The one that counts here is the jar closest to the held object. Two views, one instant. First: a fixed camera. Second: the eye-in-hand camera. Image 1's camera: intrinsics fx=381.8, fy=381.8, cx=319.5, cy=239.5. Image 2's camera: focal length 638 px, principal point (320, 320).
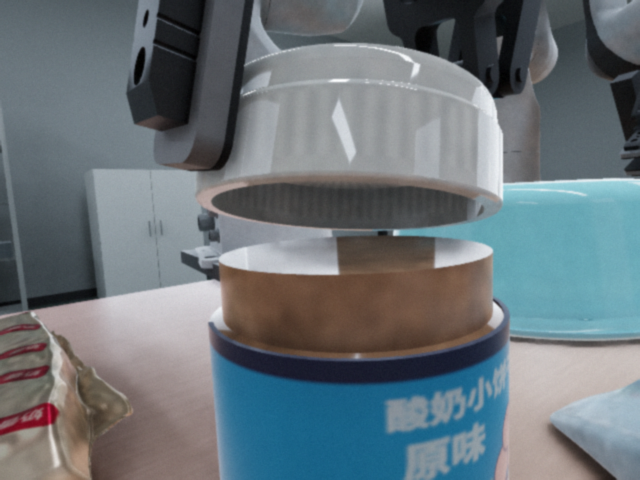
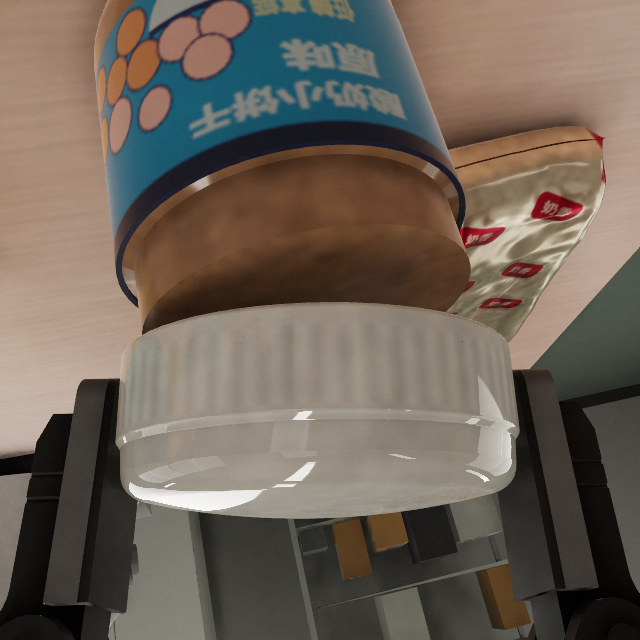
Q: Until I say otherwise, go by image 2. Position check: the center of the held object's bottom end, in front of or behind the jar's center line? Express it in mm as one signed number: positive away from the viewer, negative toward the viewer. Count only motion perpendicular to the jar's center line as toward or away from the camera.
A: 2.7
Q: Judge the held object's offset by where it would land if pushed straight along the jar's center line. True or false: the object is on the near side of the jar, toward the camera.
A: False
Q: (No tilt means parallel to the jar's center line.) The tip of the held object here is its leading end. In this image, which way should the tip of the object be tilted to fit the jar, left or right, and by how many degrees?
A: Left, 12 degrees
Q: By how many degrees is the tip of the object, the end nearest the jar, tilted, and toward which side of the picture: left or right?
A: 12° to the right
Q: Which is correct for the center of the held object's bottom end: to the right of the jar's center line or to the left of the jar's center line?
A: left
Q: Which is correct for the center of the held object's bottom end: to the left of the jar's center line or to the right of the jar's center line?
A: left
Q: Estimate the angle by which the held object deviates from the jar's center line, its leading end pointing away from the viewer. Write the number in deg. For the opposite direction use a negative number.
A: -5
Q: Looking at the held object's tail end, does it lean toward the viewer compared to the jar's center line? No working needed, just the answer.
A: no
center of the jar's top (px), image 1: (351, 248)
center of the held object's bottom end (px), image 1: (344, 213)
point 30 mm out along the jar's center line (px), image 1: (347, 120)
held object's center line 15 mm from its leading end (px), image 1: (346, 153)
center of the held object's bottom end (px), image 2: (316, 364)
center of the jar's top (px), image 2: (310, 317)
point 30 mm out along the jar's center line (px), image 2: (348, 474)
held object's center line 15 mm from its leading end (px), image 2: (318, 445)
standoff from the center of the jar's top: 8.5 mm
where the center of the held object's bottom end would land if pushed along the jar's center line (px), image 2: (306, 324)
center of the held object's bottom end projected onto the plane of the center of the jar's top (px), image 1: (345, 247)
